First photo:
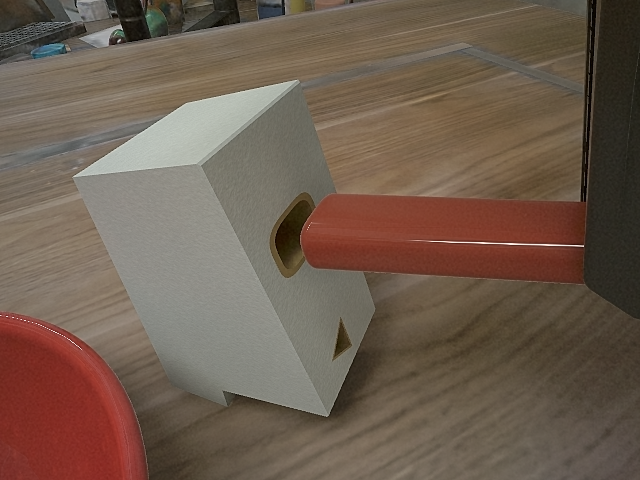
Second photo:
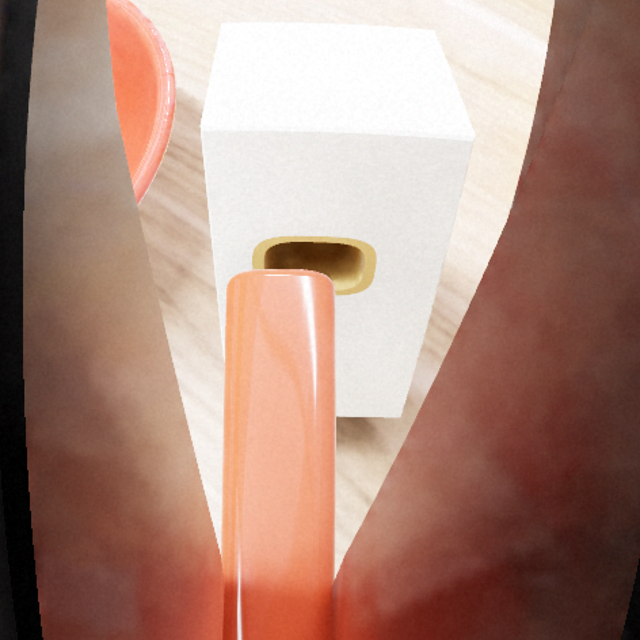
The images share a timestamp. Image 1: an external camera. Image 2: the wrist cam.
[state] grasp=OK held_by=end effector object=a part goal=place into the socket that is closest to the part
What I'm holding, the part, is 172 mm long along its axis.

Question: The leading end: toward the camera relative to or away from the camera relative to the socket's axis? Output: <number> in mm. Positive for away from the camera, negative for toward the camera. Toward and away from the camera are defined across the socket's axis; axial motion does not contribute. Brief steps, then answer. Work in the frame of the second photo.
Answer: The second photo: leading end at x=280, y=282, socket at x=314, y=267
The first photo: leading end at x=312, y=229, socket at x=297, y=233
Let g be the gap along the axis, d the offset away from the second photo's camera, and s the offset to the right in the second photo
s ≈ -6.7 mm
In the second photo it looks 2.8 mm out along the axis: 0.71 g + 0.71 d + 0.02 s = 2.8
In the first photo it looks -1.1 mm across the axis (down is positive): 0.78 d - 0.63 s = -1.1
Solving: g = 11.0 mm, d = -6.8 mm
Answer: -6.8
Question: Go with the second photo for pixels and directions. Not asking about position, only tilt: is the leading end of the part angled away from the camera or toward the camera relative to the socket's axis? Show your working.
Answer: If it were straight, the part would be seen about 46° from end-on
It's seen about 51° from end-on
Its back end leans 51 - 46 = 5° away from the camera, so its leading end points toward the camera
Answer: toward
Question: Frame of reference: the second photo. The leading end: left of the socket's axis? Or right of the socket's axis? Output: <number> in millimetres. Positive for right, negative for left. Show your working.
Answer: Leading end at x=280, y=282, socket at x=314, y=267
Gap along the axis ≈ 10.9 mm
Pushed straight in, it lands at x=281, y=243
Its miss has a component of 32.6 px left
Scale that way ≈ 4.89 px/mm
Offset = 32.6 / 4.89 = 6.7 mm
Answer: -6.7
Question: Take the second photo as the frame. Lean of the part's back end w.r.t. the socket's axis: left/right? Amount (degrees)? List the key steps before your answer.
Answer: Leading end at x=280, y=282
50 mm back along its center line: x=278, y=540
If it were straight, that would be at x=272, y=531
The difference has a component of 5.6 px right
At about 6.65 px/mm, that's 5.6 / 6.65 = 0.8 mm
Its back end leans asin(0.8 / 50) = 1° that way, so its leading end points left
Answer: 1 deg right
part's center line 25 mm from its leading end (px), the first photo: x=410, y=235
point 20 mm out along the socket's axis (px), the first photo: x=361, y=234
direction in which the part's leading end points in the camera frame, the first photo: [-0.89, -0.06, 0.45]
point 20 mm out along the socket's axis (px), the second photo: x=315, y=342
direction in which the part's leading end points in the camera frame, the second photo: [0.03, -0.87, 0.49]
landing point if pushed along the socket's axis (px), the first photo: x=277, y=229
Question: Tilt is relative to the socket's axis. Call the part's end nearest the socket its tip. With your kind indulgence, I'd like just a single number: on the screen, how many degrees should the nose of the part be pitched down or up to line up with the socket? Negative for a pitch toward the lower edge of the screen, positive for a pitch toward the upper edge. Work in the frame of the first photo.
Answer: -3°
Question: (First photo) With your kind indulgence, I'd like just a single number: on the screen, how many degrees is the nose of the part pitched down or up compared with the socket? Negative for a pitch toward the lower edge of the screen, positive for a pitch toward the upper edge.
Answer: +3°
